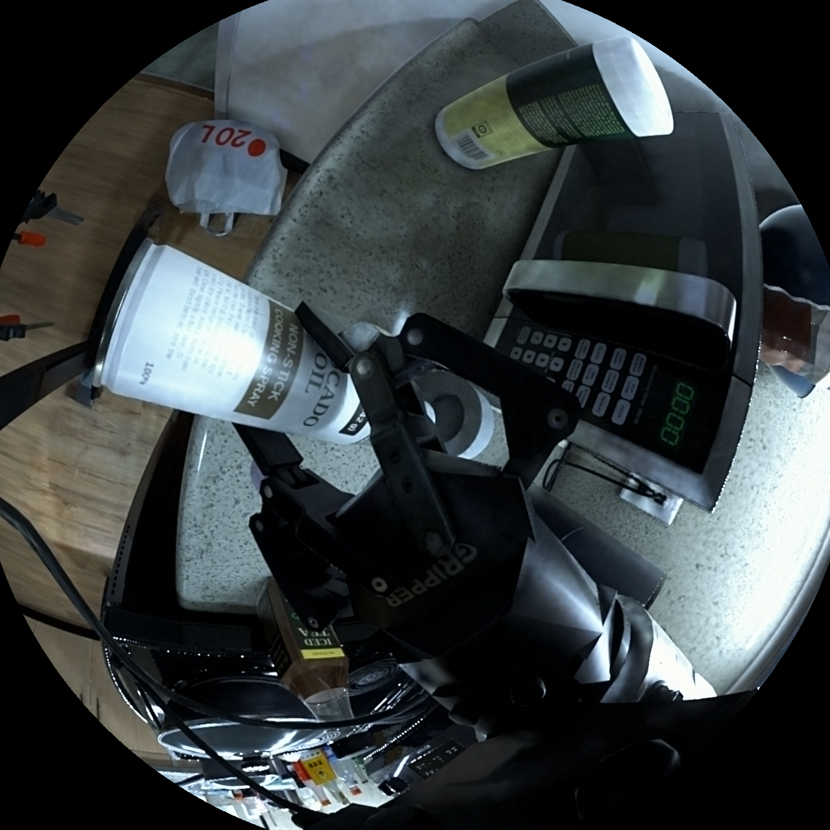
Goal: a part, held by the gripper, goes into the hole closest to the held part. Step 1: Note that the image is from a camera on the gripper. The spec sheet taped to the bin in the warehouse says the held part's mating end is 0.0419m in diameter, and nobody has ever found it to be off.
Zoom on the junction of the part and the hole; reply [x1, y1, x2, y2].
[250, 330, 510, 590]
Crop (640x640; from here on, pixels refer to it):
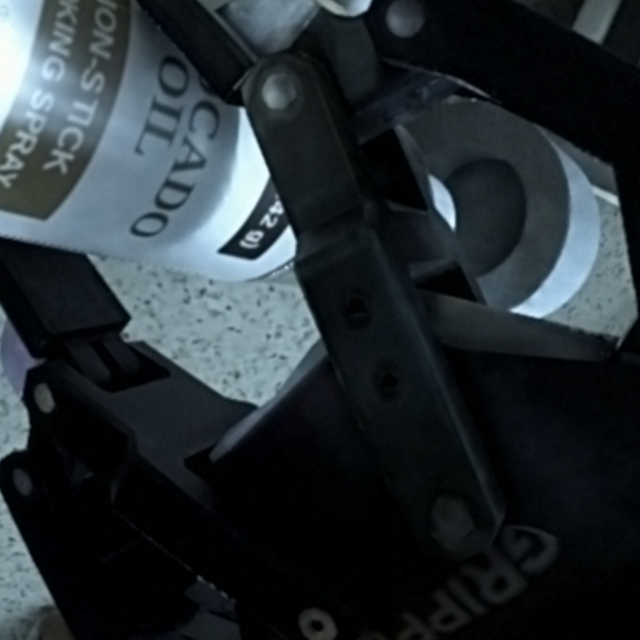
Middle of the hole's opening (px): (459, 210)
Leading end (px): (411, 223)
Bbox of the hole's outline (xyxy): [396, 142, 526, 280]
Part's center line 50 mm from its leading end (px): (308, 186)
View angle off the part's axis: 32.4°
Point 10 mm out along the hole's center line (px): (447, 205)
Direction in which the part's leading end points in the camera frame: [0.51, 0.20, 0.84]
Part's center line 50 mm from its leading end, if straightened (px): (324, 197)
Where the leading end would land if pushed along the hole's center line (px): (423, 226)

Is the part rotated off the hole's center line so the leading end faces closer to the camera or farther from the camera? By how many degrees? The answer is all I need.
Closer, 6.6°

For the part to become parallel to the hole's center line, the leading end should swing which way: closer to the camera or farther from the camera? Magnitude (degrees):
Farther, 6.6°

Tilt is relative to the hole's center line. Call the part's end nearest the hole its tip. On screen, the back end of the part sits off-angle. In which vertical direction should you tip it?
Down

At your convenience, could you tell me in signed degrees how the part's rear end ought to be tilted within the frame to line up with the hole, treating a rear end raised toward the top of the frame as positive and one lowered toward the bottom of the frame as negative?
-1.6°

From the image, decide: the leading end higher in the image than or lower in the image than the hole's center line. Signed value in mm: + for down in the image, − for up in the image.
8.3

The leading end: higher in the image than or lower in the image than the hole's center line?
Lower

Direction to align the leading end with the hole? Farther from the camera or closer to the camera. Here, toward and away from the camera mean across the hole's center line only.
Closer

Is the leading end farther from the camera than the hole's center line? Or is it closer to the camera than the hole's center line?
Farther
